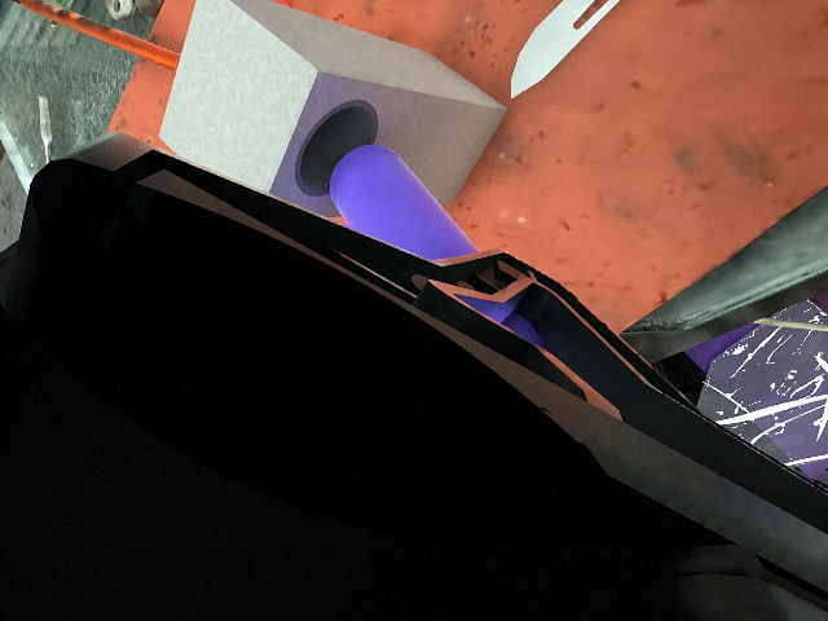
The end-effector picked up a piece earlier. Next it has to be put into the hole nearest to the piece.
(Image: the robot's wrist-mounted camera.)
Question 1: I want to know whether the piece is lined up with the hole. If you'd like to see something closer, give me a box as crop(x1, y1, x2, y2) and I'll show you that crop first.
crop(240, 10, 490, 260)
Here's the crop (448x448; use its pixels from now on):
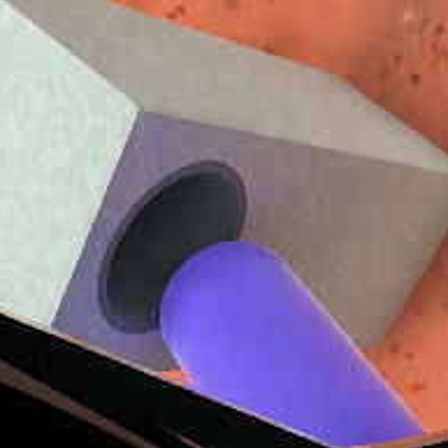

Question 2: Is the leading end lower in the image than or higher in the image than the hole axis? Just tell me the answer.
Lower

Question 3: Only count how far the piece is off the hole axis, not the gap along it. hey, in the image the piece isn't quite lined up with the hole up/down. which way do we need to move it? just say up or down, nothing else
up

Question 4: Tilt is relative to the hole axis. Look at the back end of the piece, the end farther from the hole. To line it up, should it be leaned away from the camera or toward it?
Away

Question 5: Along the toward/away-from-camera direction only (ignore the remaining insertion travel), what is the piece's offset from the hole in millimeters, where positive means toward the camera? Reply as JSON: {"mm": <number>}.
{"mm": -10.7}

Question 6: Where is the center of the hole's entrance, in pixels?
(175, 251)

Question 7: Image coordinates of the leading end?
(224, 303)

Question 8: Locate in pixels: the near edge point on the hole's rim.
(134, 216)

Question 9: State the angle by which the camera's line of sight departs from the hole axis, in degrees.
57°

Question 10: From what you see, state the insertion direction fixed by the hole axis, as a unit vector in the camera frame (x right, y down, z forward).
[-0.71, -0.64, 0.29]

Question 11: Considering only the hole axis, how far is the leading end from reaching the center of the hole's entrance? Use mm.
3.3 mm

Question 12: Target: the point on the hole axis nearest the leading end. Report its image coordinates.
(194, 267)

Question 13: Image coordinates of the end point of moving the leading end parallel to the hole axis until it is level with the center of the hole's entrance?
(206, 288)

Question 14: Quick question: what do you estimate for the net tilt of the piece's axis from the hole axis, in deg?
26°
